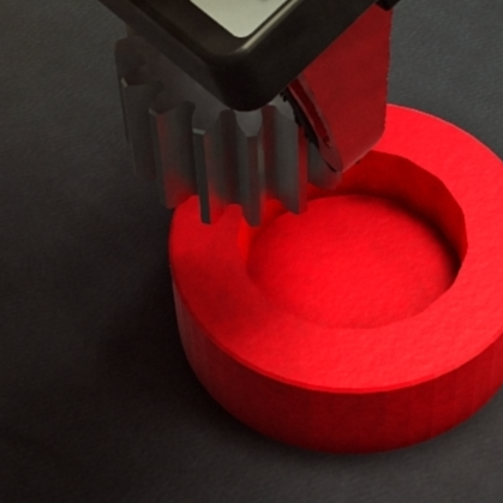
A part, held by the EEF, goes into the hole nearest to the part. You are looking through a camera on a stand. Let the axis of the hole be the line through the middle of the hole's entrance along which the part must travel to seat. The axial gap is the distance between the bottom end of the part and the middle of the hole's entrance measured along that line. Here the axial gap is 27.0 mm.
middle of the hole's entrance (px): (353, 234)
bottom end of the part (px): (243, 137)
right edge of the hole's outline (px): (467, 230)
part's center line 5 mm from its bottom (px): (241, 120)
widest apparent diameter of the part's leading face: 228 px
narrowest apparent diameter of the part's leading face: 173 px
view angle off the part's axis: 41°
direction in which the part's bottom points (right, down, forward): [-0.03, 0.65, 0.76]
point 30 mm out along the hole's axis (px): (353, 134)
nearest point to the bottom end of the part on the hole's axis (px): (353, 144)
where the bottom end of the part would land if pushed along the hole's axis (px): (249, 228)
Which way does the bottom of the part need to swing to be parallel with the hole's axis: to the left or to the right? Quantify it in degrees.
right, 1°
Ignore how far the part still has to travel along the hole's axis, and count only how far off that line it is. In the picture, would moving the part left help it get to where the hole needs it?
No
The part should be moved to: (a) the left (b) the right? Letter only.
b
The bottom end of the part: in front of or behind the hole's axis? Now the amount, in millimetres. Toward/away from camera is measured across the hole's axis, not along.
behind, 3 mm
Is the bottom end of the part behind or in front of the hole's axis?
behind
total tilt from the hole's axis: 1°
